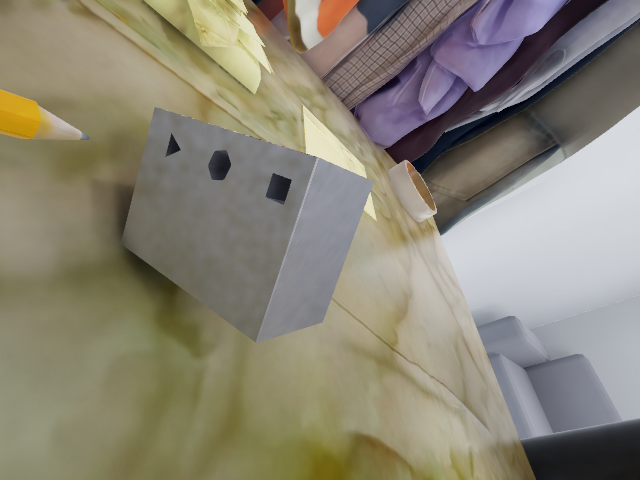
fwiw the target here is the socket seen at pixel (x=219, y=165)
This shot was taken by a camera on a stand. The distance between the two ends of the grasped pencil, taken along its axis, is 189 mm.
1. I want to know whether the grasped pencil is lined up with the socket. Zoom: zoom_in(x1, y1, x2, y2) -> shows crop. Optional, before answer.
zoom_in(10, 0, 300, 290)
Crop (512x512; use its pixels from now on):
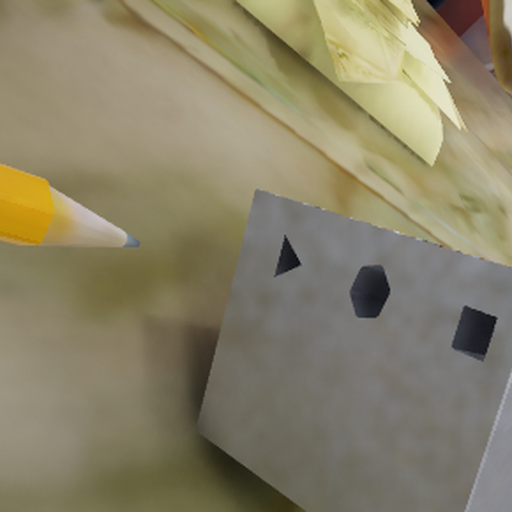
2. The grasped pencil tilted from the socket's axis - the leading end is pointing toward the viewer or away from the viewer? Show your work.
Leading end at (138, 243)
10 mm back along its center line: (46, 216)
If it were straight, that would be at (40, 218)
The difference has a component of 5.0 px toward the viewer
At about 3.69 px/mm, that's 5.0 / 3.69 = 1.4 mm
Its rear end leans asin(1.4 / 10) = 8° that way, so its leading end points away from the viewer
=> Away
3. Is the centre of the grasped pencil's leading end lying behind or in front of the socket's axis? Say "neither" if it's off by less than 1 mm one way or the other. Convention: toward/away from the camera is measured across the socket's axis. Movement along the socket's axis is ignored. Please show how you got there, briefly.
Leading end at (138, 243), socket at (369, 291)
Gap along the axis ≈ 28.4 mm
Pushed straight in, it lands at (327, 292)
Its miss has a component of 40.9 px away from the viewer
Scale that way ≈ 4.19 px/mm
Offset = 40.9 / 4.19 = 9.8 mm
=> Behind
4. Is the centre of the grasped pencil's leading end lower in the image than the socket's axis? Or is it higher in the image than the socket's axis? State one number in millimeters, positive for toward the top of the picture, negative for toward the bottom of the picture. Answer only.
-1.8
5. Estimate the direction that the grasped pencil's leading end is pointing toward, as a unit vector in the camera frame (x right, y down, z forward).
[0.40, 0.03, 0.91]
